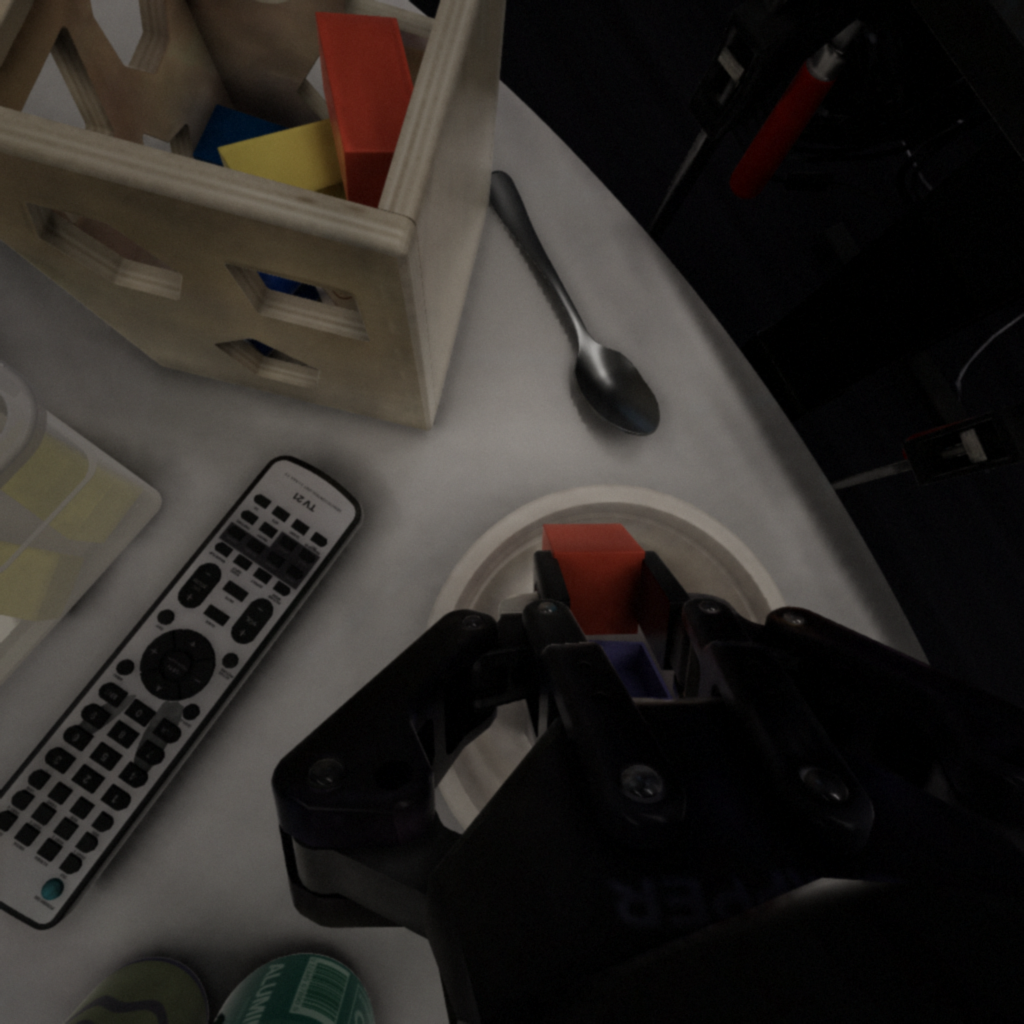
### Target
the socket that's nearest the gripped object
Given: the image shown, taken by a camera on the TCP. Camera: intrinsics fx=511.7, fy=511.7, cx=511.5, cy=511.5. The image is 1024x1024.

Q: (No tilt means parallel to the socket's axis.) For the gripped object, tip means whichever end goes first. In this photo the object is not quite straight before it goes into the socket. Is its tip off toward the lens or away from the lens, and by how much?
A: Toward the lens, 4°

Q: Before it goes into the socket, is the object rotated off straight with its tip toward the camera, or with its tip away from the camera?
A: It's rotated with its tip toward the camera.

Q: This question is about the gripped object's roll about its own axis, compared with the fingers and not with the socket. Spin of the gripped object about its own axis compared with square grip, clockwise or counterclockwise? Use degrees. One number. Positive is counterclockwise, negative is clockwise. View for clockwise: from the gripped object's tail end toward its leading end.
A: +1

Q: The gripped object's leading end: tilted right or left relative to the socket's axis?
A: Right

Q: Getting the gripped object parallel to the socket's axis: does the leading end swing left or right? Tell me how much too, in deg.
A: 6° left

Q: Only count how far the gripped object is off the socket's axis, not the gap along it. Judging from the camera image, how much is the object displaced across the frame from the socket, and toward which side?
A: 13 mm toward the left

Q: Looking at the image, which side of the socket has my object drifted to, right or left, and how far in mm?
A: Left, 13 mm

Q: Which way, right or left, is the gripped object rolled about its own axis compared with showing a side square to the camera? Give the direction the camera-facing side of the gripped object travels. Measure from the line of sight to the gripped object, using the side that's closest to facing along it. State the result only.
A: Right

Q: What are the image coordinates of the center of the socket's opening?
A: x=613, y=667

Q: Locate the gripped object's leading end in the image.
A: x=585, y=614

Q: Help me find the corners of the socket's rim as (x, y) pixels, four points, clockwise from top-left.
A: x=566, y=641, x=640, y=644, x=668, y=697, x=581, y=695

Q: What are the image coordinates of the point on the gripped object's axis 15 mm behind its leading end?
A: x=587, y=575

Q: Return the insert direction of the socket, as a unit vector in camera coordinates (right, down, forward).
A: [-0.09, 0.93, 0.35]

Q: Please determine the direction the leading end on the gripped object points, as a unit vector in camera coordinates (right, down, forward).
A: [-0.01, 0.96, 0.27]

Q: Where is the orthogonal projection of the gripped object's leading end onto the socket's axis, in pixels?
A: x=623, y=621

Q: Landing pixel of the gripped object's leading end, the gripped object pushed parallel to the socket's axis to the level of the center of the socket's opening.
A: x=577, y=660
